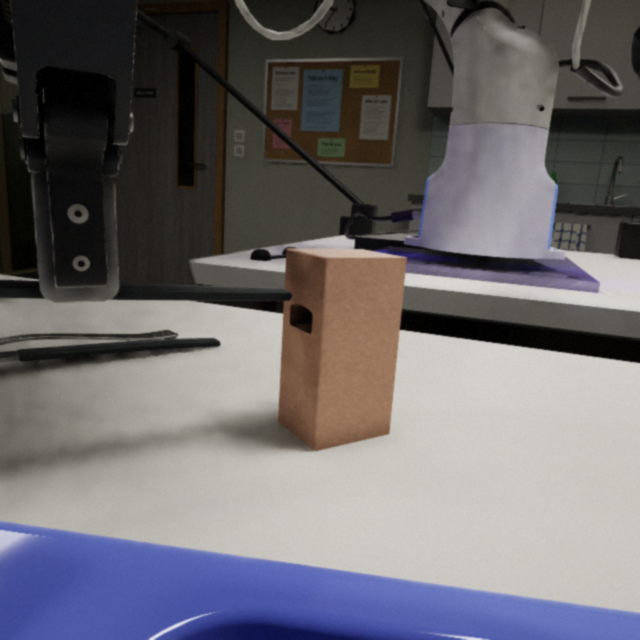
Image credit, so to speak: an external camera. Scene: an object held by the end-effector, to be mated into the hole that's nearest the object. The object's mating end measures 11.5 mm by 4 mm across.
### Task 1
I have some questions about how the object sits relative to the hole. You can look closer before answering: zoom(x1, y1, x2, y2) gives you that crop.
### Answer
zoom(200, 190, 370, 360)
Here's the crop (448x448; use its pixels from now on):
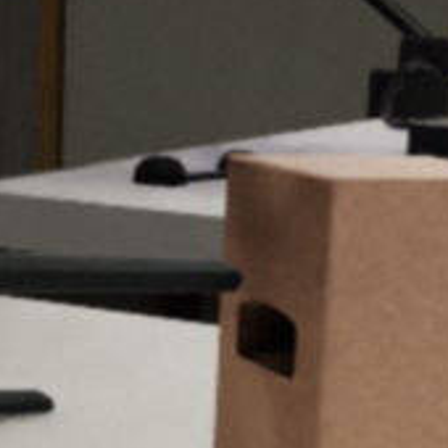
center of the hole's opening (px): (265, 335)
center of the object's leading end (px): (232, 273)
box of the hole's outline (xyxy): [236, 300, 296, 379]
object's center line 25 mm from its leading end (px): (69, 270)
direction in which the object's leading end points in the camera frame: [0.88, 0.00, 0.48]
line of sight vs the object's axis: 65 degrees
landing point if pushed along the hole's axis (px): (257, 272)
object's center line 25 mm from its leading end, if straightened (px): (73, 281)

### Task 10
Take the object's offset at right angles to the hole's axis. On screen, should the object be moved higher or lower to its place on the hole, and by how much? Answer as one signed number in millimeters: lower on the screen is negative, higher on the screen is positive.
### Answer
-9.5 mm

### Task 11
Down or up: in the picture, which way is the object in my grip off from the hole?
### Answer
up

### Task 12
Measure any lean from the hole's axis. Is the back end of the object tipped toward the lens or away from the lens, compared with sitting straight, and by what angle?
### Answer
Away from the lens, 3°

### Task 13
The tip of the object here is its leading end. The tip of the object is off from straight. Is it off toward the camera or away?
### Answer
toward

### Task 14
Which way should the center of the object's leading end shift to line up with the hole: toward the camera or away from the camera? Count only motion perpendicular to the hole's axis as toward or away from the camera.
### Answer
toward

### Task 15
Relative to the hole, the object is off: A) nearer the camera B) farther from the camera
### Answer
B

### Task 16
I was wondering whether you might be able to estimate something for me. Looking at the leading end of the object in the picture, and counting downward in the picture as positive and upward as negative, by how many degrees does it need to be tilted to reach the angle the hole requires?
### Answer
-4°
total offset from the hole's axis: 9.6 mm
